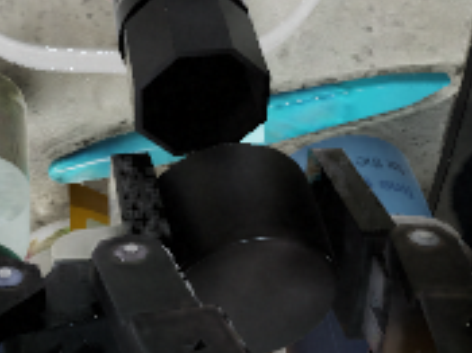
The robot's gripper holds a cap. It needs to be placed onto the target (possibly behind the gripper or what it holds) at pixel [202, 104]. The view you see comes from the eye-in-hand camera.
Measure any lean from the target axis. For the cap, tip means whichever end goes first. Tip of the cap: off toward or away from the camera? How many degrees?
Away, 6°

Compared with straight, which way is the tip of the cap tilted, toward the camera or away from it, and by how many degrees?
Away from the camera, 6°

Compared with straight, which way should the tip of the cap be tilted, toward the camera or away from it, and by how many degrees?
Toward the camera, 6°

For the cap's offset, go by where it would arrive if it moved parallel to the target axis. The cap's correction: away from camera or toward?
Toward the camera.
